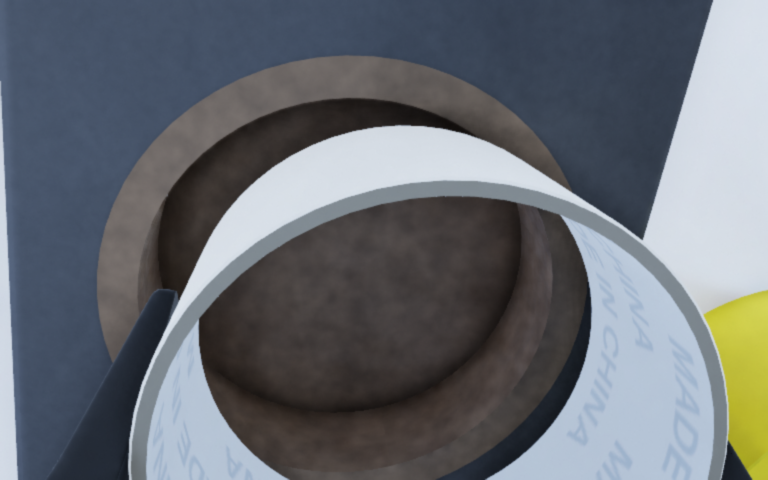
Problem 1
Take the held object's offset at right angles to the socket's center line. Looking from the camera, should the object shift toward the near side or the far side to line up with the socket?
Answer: Near side

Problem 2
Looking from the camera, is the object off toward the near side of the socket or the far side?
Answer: Far side

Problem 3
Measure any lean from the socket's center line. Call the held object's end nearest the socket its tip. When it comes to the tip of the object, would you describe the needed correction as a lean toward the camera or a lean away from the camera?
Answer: Toward

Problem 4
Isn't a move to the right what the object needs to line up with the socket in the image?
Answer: No

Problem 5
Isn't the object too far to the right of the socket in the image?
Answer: Yes
